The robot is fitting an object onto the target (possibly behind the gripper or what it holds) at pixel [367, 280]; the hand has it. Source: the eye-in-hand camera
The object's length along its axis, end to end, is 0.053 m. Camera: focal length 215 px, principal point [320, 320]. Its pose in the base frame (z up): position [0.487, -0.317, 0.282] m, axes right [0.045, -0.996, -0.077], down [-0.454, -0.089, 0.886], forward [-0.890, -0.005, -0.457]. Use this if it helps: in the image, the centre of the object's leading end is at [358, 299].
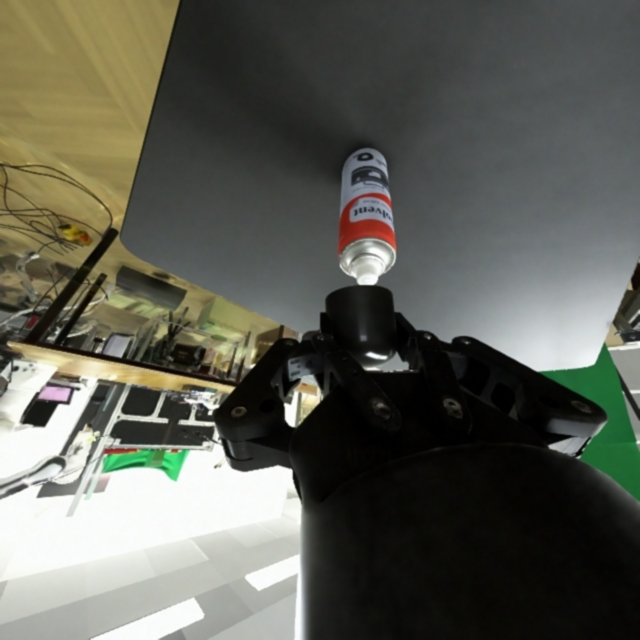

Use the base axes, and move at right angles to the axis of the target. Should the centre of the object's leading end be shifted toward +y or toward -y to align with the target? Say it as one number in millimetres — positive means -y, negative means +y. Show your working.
Move to the right ≈ 7.4 mm, along [0.23, -0.97, 0.00]
Move away from the viewer ≈ 6.8 mm, along [-0.97, -0.23, 0.00]
y: 7.4 × -0.97 + 6.8 × -0.23 = -8.7 mm
Answer: 8.7
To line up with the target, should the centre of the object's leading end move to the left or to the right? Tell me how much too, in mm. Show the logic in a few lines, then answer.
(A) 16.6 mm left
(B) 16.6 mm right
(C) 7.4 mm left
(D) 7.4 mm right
Leading end at [358, 299], target at [367, 280]
Gap along the axis ≈ 23.1 mm
Pushed straight on, it lands at [358, 276]
Its miss has a component of 8.9 px to the left
Scale that way ≈ 1.2 px/mm
Offset = 8.9 / 1.2 = 7.4 mm
Answer: D
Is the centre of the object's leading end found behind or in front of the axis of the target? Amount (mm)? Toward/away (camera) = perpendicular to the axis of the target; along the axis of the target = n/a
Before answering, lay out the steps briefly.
Leading end at [358, 299], target at [367, 280]
Gap along the axis ≈ 23.1 mm
Pushed straight on, it lands at [358, 276]
Its miss has a component of 5.0 px toward the viewer
Scale that way ≈ 0.74 px/mm
Offset = 5.0 / 0.74 = 6.8 mm
Answer: 6.8 mm in front
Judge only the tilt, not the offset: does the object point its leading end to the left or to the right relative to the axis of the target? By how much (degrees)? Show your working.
Leading end at [358, 299]
50 mm back along its center line: [362, 363]
If it were straight, that would be at [358, 361]
The difference has a component of 3.9 px to the right
At about 1.45 px/mm, that's 3.9 / 1.45 = 2.7 mm
Its rear end leans asin(2.7 / 50) = 3° that way, so its leading end points to the left
Answer: 3 deg left
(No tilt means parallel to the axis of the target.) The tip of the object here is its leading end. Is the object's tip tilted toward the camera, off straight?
Yes.
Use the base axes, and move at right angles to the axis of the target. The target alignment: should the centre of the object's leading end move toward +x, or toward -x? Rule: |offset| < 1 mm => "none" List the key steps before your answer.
Move to the right ≈ 7.4 mm, along [0.23, -0.97, 0.00]
Move away from the viewer ≈ 6.8 mm, along [-0.97, -0.23, 0.00]
x: 7.4 × 0.23 + 6.8 × -0.97 = -4.9 mm
Answer: -x
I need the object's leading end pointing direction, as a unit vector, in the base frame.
[0.17, 0.09, -0.98]
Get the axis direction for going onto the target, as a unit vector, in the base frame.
[0.00, 0.00, -1.00]
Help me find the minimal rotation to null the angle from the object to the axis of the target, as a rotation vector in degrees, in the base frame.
[-5, 10, 0]
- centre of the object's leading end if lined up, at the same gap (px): [367, 303]
